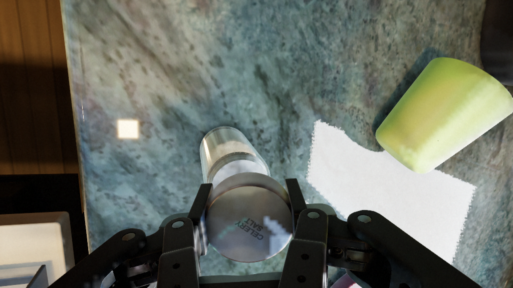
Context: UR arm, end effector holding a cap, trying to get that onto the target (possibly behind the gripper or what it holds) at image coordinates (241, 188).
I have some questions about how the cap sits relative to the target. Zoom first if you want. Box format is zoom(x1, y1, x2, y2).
zoom(170, 118, 340, 288)
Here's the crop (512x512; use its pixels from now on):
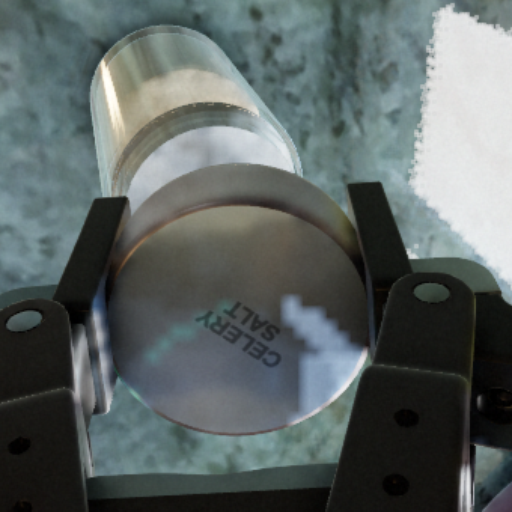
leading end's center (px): x=238, y=278
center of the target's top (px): x=214, y=210
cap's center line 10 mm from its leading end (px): x=237, y=309
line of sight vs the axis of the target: 28°
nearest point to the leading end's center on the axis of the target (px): x=239, y=269
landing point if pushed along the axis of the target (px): x=213, y=218
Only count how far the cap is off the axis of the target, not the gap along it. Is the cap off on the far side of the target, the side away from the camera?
Yes
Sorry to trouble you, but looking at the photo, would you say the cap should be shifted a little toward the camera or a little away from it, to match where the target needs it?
toward
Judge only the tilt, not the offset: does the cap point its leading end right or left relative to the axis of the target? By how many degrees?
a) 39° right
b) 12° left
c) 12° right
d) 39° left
c
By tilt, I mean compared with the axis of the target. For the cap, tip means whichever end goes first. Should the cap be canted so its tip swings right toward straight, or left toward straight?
Left
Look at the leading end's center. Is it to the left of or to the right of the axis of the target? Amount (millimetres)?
1 mm left
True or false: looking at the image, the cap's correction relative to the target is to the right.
True
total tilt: 13°
